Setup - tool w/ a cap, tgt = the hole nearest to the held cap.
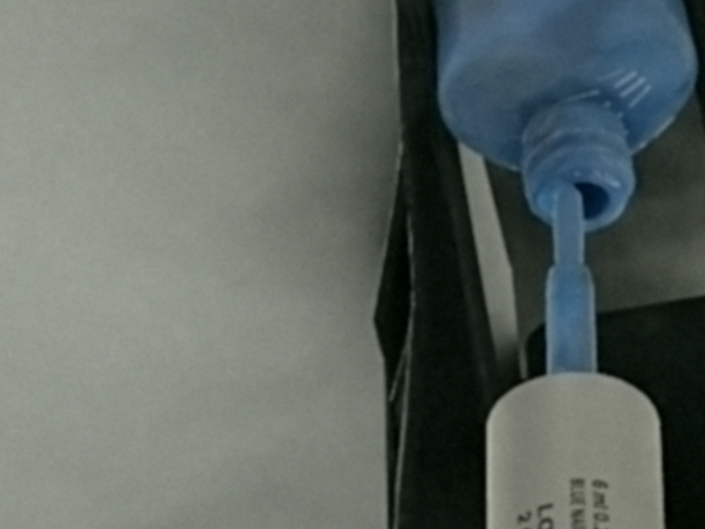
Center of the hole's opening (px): (581, 202)
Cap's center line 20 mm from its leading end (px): (570, 319)
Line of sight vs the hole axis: 48 degrees
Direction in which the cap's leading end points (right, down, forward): [-0.01, -0.73, 0.68]
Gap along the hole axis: 2 mm
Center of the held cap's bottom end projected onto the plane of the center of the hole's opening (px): (566, 177)
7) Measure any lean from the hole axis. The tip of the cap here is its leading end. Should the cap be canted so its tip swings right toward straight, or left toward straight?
Left
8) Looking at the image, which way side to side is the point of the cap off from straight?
Right
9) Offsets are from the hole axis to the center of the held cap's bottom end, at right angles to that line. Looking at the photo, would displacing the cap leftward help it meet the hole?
No
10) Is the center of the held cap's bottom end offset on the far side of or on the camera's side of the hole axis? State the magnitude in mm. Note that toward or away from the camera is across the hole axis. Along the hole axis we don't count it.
4 mm to the camera's side
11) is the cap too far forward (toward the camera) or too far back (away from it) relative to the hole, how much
too far forward, 4 mm
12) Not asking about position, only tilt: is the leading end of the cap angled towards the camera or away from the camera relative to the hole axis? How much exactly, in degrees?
5 degrees away
